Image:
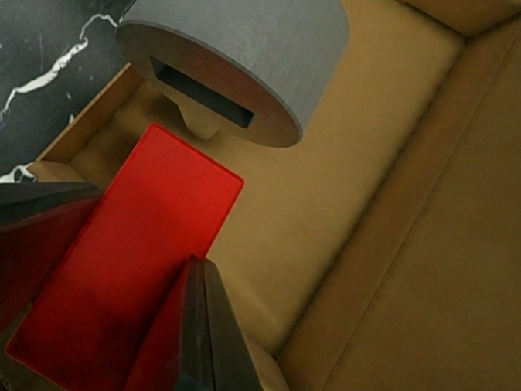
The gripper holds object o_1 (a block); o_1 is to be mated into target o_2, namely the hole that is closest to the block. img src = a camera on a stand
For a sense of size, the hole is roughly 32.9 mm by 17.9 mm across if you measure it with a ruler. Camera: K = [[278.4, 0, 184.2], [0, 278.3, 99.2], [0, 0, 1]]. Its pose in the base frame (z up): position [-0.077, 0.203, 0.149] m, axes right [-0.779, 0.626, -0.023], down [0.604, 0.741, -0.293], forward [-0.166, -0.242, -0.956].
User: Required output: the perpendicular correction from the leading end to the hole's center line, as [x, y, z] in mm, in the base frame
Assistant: [2.3, -6.6, 3.1]
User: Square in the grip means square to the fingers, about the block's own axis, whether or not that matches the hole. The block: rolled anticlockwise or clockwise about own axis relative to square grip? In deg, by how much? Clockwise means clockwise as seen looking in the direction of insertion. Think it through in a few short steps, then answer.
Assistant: Across its leading end, its midline runs from (152, 122) to (239, 178)
Square in the fingers, that would run from (152, 124) to (241, 178)
So it's rolled about 11° clockwise
Answer: clockwise, 11°
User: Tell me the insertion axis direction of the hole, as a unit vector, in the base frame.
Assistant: [-0.94, -0.34, 0.00]
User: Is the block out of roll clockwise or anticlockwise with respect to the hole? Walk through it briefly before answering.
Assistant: Across its leading end, its midline runs from (152, 122) to (239, 178)
Matched to the hole, that would run from (152, 124) to (241, 178)
So it's rolled about 11° clockwise
Answer: clockwise
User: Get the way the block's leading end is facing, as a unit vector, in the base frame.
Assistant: [-0.94, -0.33, 0.03]
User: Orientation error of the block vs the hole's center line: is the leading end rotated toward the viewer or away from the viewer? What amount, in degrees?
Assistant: toward, 1°
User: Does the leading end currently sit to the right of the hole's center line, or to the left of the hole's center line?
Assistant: right
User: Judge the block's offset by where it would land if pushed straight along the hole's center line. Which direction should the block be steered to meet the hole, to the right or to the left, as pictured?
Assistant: It should be steered to the left.
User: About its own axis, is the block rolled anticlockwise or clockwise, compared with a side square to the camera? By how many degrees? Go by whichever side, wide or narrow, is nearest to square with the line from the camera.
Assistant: clockwise, 8°
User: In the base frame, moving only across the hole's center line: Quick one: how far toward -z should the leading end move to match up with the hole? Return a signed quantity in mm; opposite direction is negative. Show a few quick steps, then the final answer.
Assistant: Move to the right ≈ -7.2 mm, along [-0.34, 0.94, -0.09]
Move away from the viewer ≈ -2.5 mm, along [0.03, -0.09, -1.00]
z: -7.2 × -0.09 + -2.5 × -1.0 = 3.1 mm
Answer: -3.1
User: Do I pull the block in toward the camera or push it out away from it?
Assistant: Pull it in toward the camera, 2.5 mm.
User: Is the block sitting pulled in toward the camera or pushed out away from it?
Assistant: Pushed out away from the camera, 2.5 mm.
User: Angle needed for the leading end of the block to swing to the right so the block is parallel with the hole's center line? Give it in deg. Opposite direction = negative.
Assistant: 0
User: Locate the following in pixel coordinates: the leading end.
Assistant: (195, 150)
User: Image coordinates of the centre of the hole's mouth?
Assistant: (200, 94)
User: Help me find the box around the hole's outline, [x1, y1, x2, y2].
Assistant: [148, 53, 258, 129]
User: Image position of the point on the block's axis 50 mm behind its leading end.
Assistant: (89, 328)
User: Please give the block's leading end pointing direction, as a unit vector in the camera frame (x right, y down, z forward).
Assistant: [0.52, -0.82, 0.21]
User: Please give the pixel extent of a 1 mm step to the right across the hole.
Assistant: 3.5
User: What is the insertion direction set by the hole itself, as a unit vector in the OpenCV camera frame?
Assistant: [0.52, -0.82, 0.24]
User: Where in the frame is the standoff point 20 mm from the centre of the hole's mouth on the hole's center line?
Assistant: (162, 154)
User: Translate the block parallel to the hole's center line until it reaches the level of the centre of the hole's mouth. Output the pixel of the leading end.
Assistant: (220, 109)
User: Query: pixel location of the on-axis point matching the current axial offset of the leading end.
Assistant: (174, 136)
